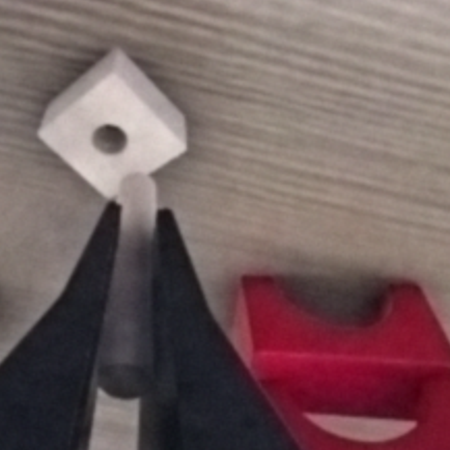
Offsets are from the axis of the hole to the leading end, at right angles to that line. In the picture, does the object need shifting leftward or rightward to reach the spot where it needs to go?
It needs shifting leftward.

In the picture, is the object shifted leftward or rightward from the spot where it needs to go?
It's shifted rightward.

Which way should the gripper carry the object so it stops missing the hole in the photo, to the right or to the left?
It should carry it to the left.

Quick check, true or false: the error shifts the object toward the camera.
False
